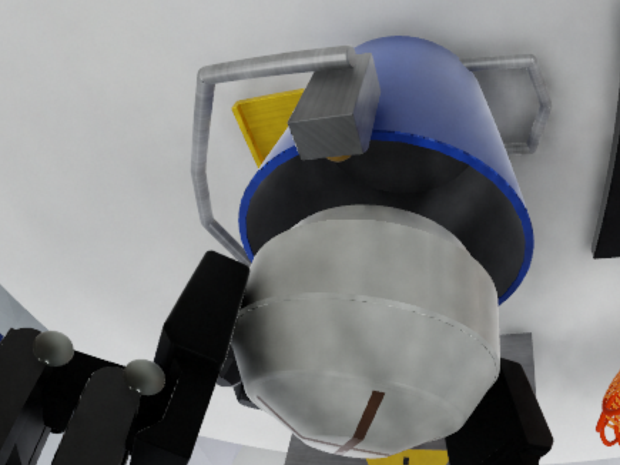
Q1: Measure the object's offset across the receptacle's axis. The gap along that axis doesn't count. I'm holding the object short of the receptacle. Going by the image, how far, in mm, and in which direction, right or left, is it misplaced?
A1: 1 mm, left
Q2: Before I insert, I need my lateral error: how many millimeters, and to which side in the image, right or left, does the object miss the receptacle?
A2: 1 mm, left
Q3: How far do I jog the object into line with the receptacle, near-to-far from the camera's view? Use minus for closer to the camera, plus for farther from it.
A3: +8 mm
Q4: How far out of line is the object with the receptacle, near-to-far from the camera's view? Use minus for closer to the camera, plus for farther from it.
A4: -8 mm
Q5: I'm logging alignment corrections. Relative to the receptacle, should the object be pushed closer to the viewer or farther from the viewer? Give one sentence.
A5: It should be pushed farther from the viewer.
